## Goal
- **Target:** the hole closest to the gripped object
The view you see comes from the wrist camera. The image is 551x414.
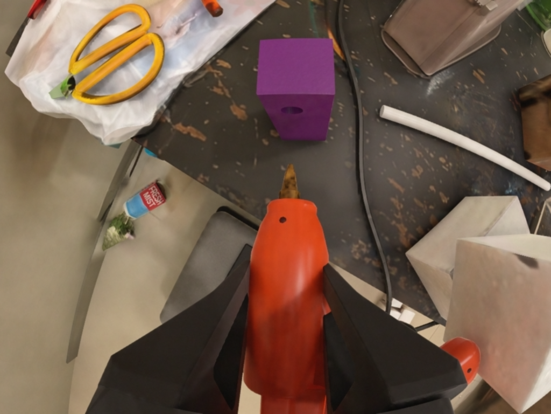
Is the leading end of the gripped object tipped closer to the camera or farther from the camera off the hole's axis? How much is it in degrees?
Farther, 14.9 degrees
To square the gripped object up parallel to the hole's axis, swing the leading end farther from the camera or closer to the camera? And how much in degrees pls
Closer, 14.9 degrees
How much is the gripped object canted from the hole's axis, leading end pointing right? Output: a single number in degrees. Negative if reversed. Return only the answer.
+0.4
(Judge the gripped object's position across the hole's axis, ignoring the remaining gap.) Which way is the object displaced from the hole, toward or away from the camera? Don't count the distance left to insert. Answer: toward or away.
toward
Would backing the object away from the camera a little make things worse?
No
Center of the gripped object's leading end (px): (290, 164)
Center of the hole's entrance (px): (291, 110)
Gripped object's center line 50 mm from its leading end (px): (285, 272)
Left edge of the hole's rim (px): (280, 110)
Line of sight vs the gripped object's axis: 67.6 degrees
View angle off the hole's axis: 70.3 degrees
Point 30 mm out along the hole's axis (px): (290, 168)
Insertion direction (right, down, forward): [0.04, -1.00, -0.04]
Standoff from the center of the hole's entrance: 2.85 cm
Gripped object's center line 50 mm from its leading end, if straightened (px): (286, 267)
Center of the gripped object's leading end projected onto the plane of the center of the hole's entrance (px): (292, 108)
